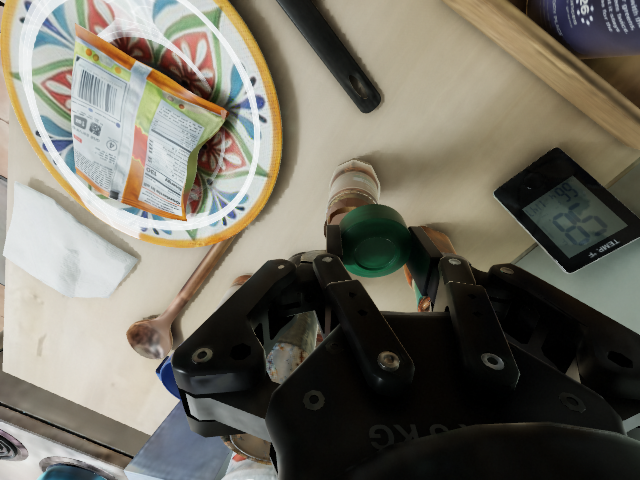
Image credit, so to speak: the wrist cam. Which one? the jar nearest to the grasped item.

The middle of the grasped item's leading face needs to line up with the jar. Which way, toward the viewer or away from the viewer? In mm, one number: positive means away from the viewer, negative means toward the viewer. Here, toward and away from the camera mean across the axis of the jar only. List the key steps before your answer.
Leading end at (371, 233), jar at (349, 231)
Gap along the axis ≈ 17.9 mm
Pushed straight on, it lands at (370, 220)
Its miss has a component of 11.5 px toward the viewer
Scale that way ≈ 1.39 px/mm
Offset = 11.5 / 1.39 = 8.3 mm
Answer: 8.3

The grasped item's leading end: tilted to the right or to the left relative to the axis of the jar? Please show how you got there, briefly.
Leading end at (371, 233)
10 mm back along its center line: (373, 244)
If it were straight, that would be at (371, 241)
The difference has a component of 1.9 px to the right
At about 1.82 px/mm, that's 1.9 / 1.82 = 1.0 mm
Its tail end leans asin(1.0 / 10) = 6° that way, so its leading end points to the left
Answer: left

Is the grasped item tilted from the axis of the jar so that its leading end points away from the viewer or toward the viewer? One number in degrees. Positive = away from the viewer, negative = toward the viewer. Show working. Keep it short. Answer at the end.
Leading end at (371, 233)
10 mm back along its center line: (373, 244)
If it were straight, that would be at (371, 241)
The difference has a component of 2.2 px away from the viewer
At about 1.57 px/mm, that's 2.2 / 1.57 = 1.4 mm
Its tail end leans asin(1.4 / 10) = 8° that way, so its leading end points toward the viewer
Answer: -8

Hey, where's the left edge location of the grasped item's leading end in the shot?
(336, 234)

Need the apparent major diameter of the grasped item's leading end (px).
70

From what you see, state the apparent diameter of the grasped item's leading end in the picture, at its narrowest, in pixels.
55

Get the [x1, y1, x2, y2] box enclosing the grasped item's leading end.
[336, 203, 406, 259]

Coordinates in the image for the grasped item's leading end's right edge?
(405, 232)

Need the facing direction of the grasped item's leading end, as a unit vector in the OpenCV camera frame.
[0.02, -0.60, 0.80]
